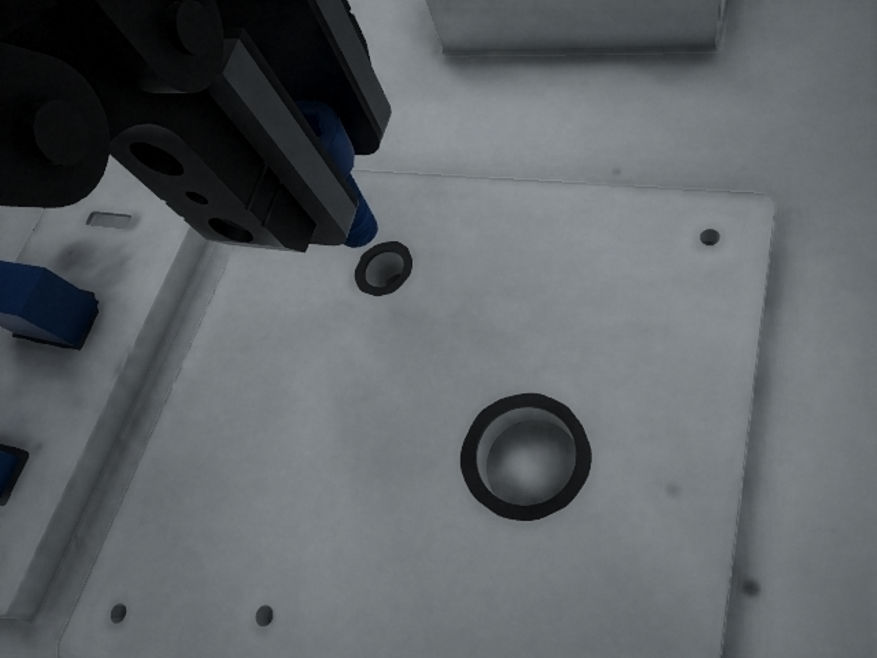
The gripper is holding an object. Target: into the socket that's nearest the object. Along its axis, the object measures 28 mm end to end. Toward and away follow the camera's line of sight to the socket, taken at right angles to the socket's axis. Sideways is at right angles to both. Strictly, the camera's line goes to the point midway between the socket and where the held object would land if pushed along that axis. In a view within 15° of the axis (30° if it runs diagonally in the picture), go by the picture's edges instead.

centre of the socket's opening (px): [383, 268]
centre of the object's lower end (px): [357, 230]
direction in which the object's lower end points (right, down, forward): [0.20, 0.40, 0.90]
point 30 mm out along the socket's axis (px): [319, 179]
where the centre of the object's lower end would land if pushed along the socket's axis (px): [383, 266]
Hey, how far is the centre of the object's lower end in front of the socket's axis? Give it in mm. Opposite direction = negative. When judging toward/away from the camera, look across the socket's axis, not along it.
-0.3
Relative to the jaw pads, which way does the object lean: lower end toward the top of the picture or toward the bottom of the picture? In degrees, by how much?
Can't tell exactly from this view: probably between 19° up and 10° down. I'd look again from closer, or from another side.
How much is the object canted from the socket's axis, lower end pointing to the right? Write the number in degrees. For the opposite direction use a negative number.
-4
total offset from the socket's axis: 0.4 mm
